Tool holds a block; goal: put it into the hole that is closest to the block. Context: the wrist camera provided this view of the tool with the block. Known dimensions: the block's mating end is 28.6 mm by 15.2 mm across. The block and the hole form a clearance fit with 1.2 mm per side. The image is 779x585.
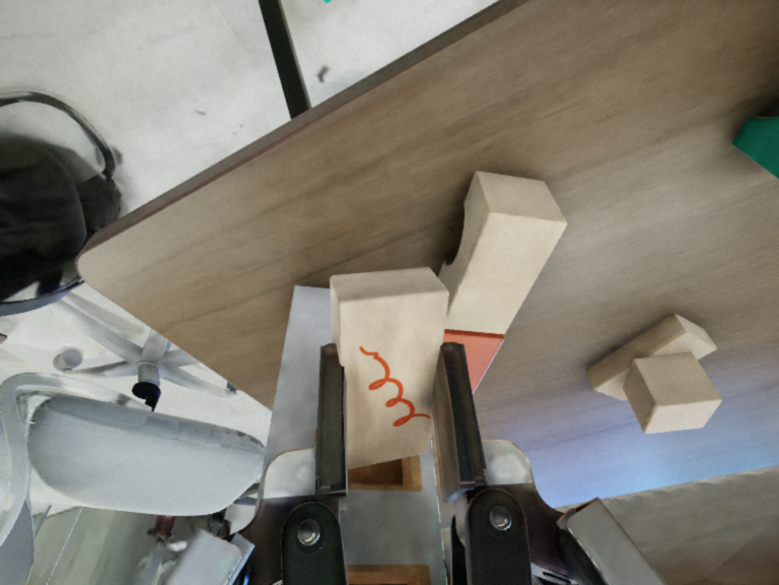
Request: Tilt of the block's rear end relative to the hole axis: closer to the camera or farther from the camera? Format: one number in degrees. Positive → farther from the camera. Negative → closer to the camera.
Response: 13
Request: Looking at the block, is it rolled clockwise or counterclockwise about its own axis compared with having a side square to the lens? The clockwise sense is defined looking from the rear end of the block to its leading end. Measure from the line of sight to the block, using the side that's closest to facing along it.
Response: Counterclockwise
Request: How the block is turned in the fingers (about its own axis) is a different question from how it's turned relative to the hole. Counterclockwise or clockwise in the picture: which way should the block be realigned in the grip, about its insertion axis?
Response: clockwise
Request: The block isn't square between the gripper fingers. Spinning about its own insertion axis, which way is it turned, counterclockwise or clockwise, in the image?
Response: counterclockwise
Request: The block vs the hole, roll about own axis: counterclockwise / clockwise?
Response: Counterclockwise
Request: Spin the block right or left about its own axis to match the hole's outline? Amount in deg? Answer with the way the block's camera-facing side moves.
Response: 12° left
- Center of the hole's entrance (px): [367, 458]
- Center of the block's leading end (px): [381, 443]
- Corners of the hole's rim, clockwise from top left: [324, 432], [408, 436], [412, 485], [321, 482]
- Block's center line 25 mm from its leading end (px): [383, 385]
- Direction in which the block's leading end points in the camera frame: [-0.04, 0.87, 0.49]
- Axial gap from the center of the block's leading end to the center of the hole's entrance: 13 mm
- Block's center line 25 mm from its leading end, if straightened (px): [394, 404]
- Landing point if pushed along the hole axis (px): [375, 460]
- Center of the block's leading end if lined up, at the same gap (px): [372, 441]
